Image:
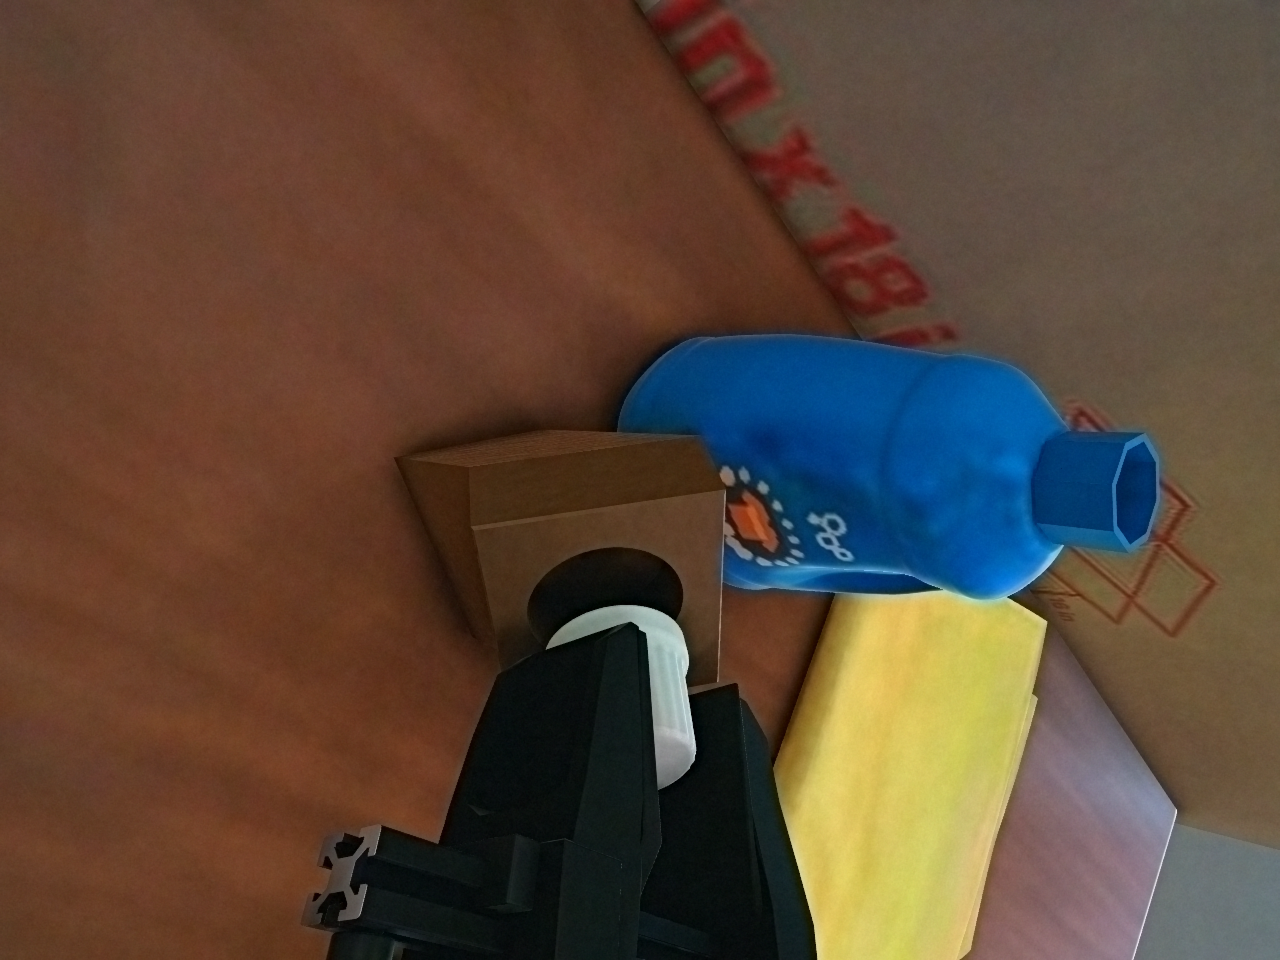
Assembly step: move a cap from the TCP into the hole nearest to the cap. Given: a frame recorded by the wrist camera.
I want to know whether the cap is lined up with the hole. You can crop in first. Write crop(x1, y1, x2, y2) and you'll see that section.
crop(400, 500, 730, 830)
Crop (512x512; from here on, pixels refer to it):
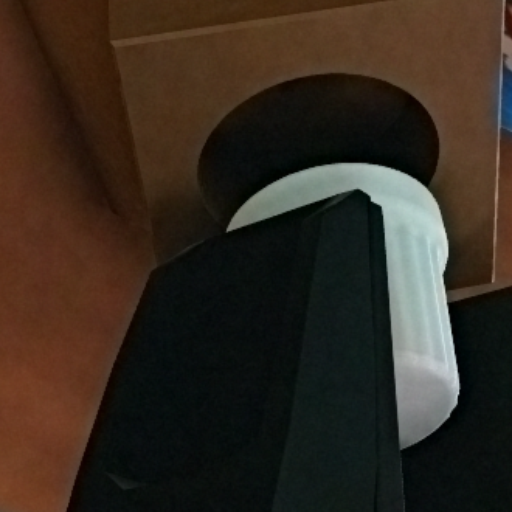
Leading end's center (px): (332, 230)
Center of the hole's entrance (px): (320, 166)
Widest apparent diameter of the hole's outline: 245 px
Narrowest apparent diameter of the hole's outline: 171 px
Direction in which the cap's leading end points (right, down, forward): [-0.17, -0.65, 0.74]
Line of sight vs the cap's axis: 53.2 deg
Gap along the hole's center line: 5 mm
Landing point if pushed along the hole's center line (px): (325, 202)

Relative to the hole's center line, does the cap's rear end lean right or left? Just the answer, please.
Left

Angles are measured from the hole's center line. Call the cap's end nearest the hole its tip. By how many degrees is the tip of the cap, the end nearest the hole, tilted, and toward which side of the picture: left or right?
1.7° to the right

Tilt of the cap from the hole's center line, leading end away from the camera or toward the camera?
Toward

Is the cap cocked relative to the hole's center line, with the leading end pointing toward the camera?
Yes

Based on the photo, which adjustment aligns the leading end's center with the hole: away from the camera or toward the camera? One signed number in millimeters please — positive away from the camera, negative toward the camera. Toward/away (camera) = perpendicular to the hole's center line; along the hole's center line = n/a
-6

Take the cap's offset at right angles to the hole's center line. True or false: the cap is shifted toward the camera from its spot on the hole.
False
